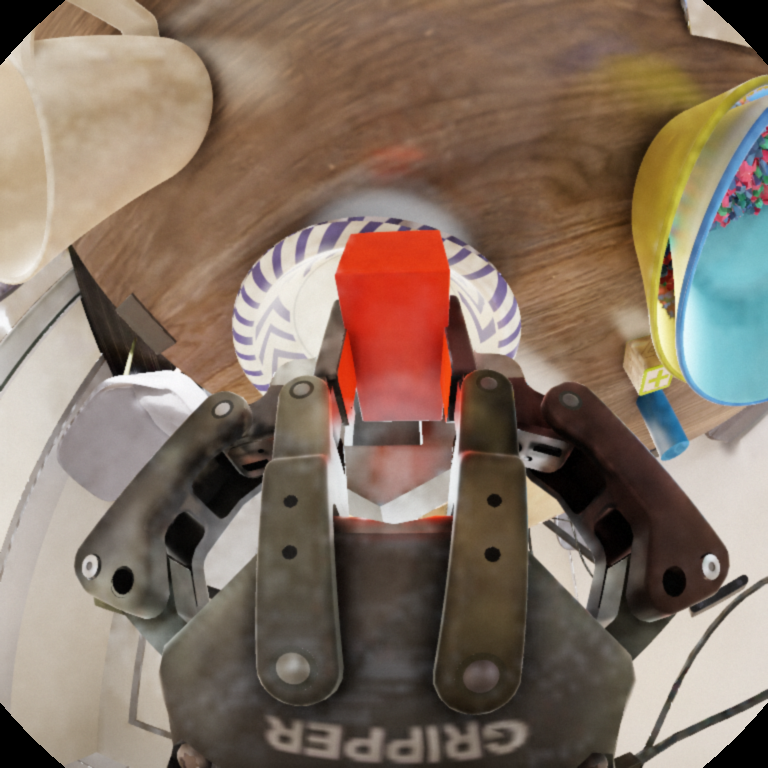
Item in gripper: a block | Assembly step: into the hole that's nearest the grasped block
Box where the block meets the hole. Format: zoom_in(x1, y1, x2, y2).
zoom_in(250, 200, 590, 540)
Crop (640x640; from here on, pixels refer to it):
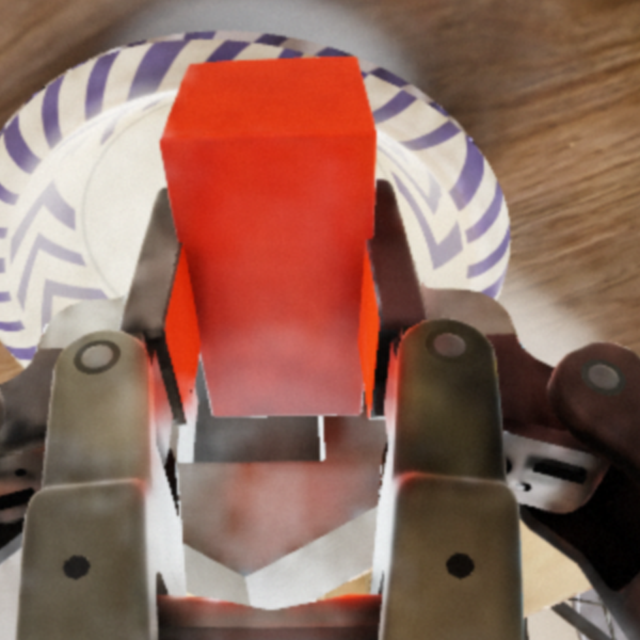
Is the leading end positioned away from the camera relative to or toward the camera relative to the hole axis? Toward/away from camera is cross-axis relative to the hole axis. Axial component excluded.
Away
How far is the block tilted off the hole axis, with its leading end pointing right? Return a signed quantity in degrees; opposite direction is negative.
1
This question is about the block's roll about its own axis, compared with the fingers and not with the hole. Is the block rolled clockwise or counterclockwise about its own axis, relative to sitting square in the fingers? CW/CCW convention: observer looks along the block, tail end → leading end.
Clockwise
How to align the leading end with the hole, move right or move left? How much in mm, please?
Left, 8.2 mm
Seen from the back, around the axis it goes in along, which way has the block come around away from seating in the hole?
Clockwise
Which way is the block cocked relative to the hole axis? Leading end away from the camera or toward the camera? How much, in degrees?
Toward, 1°
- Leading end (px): [286, 362]
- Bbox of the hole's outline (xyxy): [174, 350, 324, 462]
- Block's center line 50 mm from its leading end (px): [272, 148]
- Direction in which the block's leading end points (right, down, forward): [0.08, 0.70, 0.71]
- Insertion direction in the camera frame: [0.07, 0.68, 0.73]
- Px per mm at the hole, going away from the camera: 3.7
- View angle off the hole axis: 38°
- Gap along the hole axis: 8.1 mm
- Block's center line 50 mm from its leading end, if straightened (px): [276, 151]
